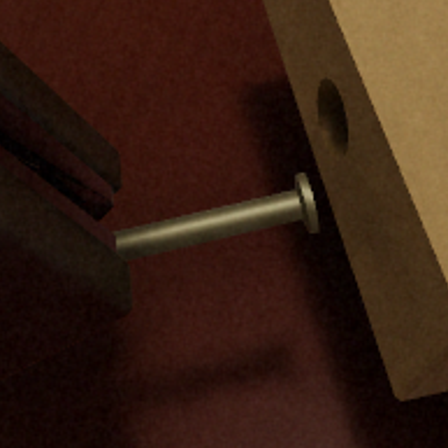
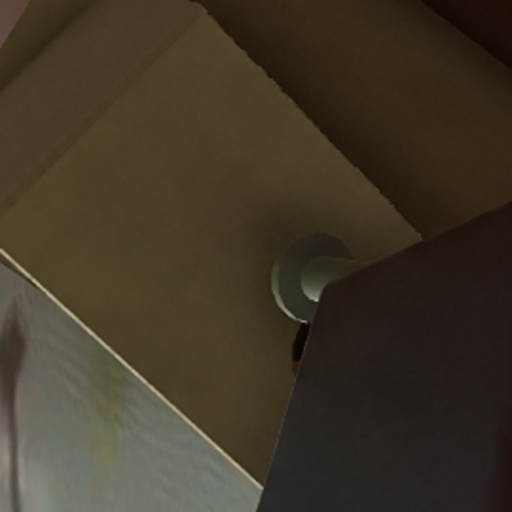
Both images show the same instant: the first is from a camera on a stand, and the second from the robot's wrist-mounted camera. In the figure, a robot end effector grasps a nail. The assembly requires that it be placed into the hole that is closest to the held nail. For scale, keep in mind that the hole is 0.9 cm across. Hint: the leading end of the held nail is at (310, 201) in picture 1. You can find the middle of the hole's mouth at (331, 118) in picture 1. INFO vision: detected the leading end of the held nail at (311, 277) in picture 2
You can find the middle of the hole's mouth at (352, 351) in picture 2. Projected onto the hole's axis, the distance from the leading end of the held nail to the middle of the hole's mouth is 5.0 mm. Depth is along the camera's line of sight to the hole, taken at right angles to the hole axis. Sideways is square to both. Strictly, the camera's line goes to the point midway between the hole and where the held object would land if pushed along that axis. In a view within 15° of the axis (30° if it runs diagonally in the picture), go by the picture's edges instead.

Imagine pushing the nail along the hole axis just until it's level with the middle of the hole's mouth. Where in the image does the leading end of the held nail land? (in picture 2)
(287, 260)
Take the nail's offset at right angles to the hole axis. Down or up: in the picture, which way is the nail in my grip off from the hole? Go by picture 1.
down
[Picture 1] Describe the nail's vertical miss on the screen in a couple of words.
Too far down
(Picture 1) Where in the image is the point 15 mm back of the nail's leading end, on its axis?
(172, 234)
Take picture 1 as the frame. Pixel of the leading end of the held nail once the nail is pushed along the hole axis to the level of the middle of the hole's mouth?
(354, 194)
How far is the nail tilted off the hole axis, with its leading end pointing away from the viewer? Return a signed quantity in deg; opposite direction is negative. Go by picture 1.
-11
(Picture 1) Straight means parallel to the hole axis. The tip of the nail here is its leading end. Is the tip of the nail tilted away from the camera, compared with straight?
No
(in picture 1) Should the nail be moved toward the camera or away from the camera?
away from the camera
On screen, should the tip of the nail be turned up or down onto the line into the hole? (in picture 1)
down
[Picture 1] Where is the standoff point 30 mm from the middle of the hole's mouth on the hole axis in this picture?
(66, 154)
